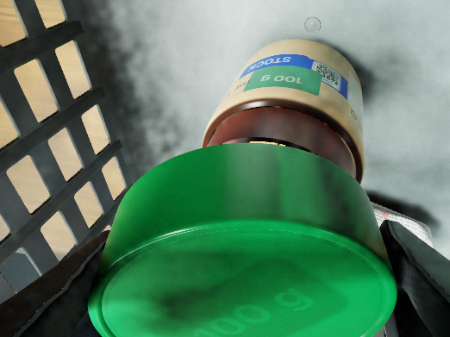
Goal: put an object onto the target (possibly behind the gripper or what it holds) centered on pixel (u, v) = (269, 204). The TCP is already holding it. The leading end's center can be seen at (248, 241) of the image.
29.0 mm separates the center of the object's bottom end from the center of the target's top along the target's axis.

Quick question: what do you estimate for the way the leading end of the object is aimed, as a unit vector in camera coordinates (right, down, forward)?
[-0.07, -0.60, 0.80]
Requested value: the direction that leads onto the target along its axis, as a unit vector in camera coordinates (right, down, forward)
[0.18, -0.57, 0.81]
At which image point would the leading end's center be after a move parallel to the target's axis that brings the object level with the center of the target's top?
(270, 170)
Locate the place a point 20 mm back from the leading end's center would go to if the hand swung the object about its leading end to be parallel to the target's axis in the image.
(226, 314)
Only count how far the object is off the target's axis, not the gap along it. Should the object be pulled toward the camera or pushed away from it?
pushed
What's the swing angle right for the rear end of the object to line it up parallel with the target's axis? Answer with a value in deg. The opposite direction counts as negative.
-14
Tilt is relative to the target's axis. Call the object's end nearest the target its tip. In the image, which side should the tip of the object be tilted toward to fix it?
Right
